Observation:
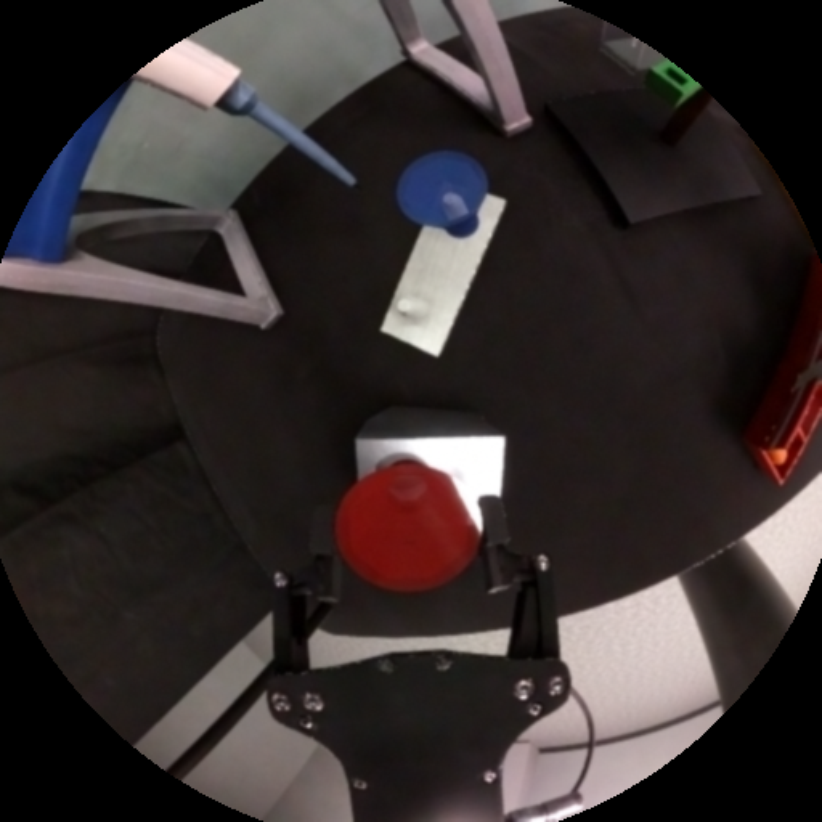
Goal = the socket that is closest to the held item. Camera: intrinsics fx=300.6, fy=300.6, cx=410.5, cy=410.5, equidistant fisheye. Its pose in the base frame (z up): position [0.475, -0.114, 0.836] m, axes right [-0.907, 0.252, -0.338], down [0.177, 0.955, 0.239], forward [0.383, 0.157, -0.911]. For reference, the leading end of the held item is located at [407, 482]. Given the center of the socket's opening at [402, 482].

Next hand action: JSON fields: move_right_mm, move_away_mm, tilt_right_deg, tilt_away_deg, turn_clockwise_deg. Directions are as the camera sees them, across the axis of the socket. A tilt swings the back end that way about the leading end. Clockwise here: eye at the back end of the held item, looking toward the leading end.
{"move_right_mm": -2.9, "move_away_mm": 0.1, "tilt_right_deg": 0, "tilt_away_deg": 5, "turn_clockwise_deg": 0}
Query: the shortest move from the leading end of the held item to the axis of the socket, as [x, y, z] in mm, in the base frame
[2.6, -0.6, 1.1]
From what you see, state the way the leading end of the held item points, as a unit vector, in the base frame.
[0.39, 0.08, -0.92]
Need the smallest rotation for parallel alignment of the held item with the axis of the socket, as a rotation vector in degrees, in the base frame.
[-4, 1, -2]
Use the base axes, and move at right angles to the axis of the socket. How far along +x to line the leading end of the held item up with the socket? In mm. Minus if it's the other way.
2.6
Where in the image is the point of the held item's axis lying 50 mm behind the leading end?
[408, 522]
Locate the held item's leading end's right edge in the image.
[432, 482]
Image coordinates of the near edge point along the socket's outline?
[401, 452]
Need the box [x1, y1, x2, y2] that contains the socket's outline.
[370, 452, 433, 509]
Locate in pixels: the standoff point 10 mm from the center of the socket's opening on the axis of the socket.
[402, 489]
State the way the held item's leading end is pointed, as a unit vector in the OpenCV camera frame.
[-0.02, -0.07, 1.00]
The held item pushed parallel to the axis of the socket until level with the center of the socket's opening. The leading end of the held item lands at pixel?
[407, 481]
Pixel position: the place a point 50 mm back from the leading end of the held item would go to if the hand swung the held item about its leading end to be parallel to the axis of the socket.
[409, 531]
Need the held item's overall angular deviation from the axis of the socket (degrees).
5 deg
